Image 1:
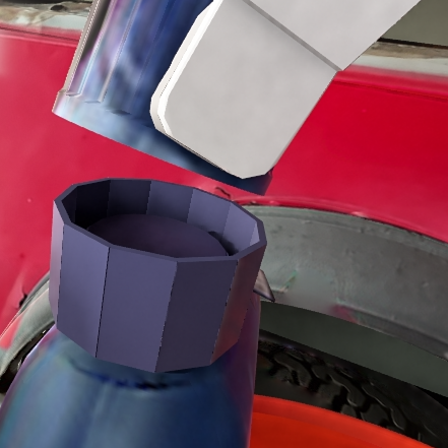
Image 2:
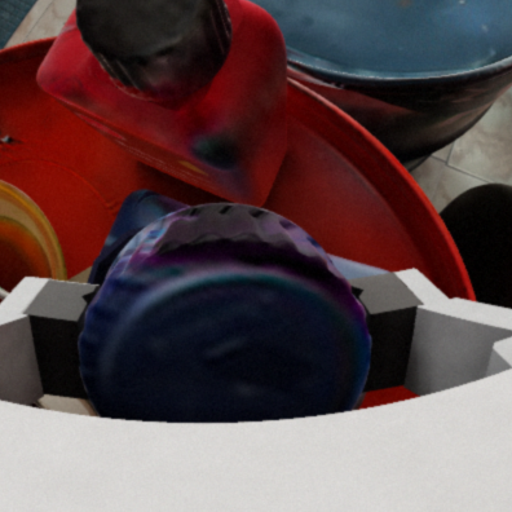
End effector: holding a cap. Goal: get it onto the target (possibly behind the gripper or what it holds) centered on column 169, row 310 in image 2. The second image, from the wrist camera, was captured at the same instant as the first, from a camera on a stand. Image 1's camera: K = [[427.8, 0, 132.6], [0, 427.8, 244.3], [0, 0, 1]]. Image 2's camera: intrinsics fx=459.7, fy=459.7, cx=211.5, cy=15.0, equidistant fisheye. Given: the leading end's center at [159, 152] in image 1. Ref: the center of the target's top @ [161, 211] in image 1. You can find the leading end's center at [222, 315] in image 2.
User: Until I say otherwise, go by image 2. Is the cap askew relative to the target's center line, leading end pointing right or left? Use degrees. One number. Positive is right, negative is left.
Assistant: -8.5
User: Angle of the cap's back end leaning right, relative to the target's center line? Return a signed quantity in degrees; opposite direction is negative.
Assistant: 8.5
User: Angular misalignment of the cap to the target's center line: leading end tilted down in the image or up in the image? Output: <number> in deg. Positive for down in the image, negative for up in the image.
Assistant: -14.0
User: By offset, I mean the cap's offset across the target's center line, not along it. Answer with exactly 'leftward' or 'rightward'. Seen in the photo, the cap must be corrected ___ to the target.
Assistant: leftward
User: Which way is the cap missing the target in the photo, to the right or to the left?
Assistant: It's missing it to the right.
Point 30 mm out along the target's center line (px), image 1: [189, 48]
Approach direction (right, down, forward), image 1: [-0.13, 0.89, 0.43]
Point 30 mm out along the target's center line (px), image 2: [126, 328]
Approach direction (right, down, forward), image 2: [0.15, 0.49, 0.86]
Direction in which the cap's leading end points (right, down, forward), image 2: [0.00, 0.28, 0.96]
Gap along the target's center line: 8.6 mm
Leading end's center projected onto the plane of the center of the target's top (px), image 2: [227, 311]
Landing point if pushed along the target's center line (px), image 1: [153, 189]
